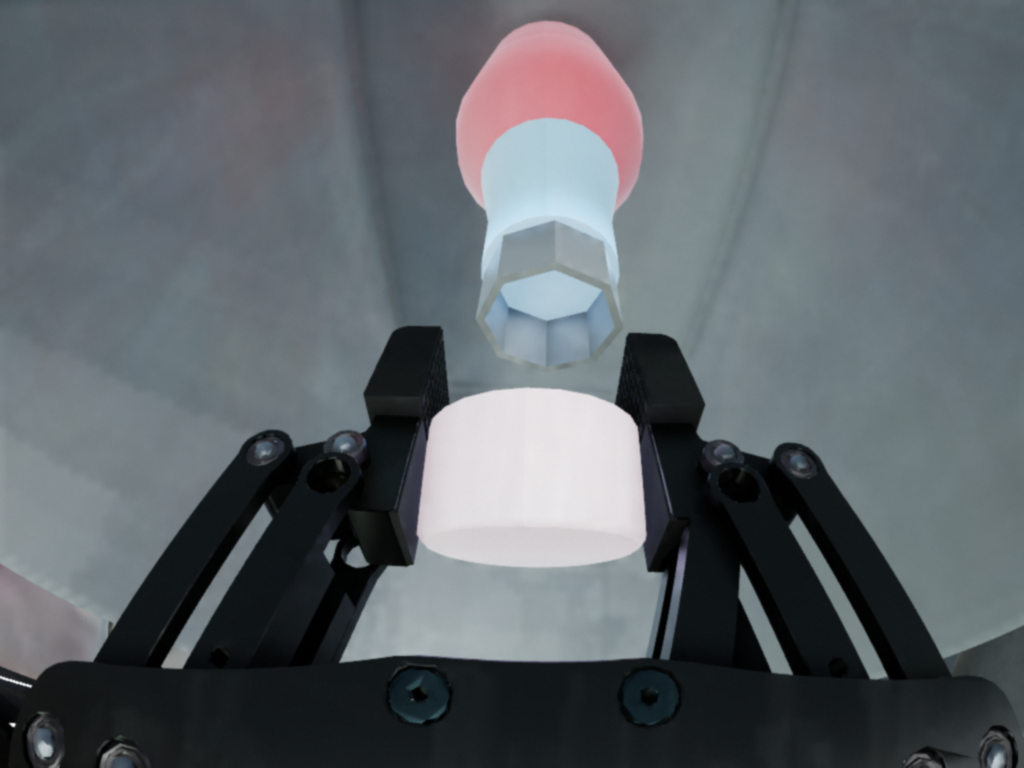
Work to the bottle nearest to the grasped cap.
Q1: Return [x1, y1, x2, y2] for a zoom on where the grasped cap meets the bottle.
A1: [360, 180, 780, 600]
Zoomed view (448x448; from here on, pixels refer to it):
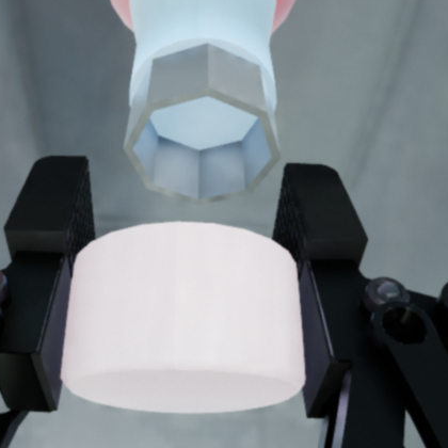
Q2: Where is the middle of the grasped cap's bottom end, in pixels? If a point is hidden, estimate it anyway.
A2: [184, 278]
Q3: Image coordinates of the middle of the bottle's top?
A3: [203, 152]
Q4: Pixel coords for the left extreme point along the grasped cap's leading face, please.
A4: [75, 276]
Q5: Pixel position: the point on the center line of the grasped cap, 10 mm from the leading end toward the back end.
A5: [183, 350]
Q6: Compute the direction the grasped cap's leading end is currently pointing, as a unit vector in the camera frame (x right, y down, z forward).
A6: [0.03, -0.86, 0.52]
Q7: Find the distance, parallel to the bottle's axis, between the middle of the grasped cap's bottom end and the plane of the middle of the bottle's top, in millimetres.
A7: 20.8 mm
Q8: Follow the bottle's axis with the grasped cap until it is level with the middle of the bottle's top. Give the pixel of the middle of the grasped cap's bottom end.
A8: [189, 169]
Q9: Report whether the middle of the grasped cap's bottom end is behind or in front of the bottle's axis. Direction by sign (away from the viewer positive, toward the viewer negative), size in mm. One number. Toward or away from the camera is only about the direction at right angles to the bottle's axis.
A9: +3.9
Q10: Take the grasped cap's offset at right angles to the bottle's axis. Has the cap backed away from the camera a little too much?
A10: Yes
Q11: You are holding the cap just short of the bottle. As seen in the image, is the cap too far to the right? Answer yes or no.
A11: No
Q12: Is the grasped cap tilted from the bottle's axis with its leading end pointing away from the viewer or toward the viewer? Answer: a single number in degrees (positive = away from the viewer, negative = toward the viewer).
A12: -9
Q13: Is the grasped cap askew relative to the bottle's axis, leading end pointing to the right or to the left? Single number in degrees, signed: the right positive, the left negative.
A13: -1
